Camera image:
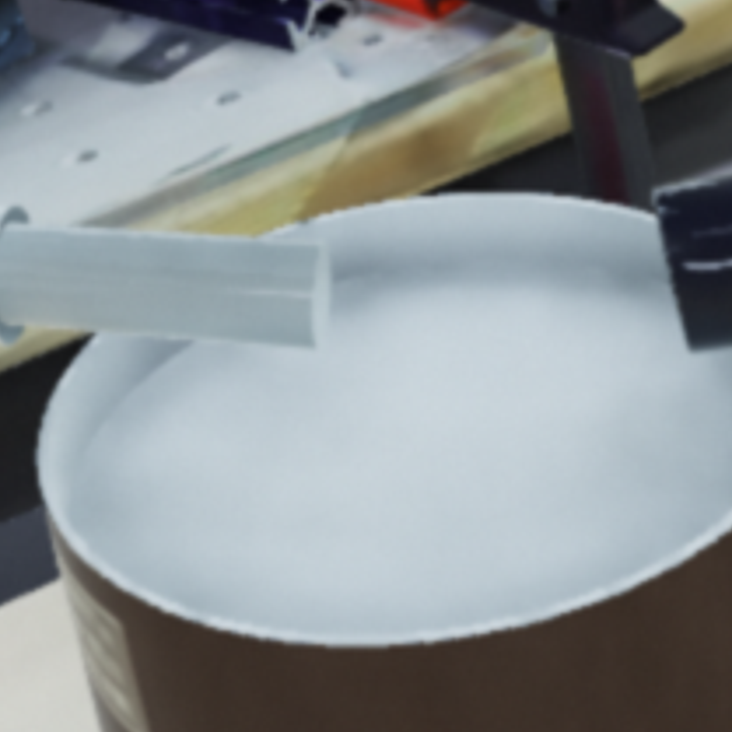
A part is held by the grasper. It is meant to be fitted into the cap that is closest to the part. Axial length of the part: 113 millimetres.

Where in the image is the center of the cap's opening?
(668, 270)
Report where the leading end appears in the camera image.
(321, 295)
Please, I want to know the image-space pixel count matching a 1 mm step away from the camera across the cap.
0.2
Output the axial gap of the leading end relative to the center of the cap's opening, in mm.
25.5 mm
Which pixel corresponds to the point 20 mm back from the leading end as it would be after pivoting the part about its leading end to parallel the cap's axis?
(88, 332)
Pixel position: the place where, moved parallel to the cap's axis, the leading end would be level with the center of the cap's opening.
(662, 242)
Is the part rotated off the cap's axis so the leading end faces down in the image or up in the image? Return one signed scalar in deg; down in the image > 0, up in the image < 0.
+13
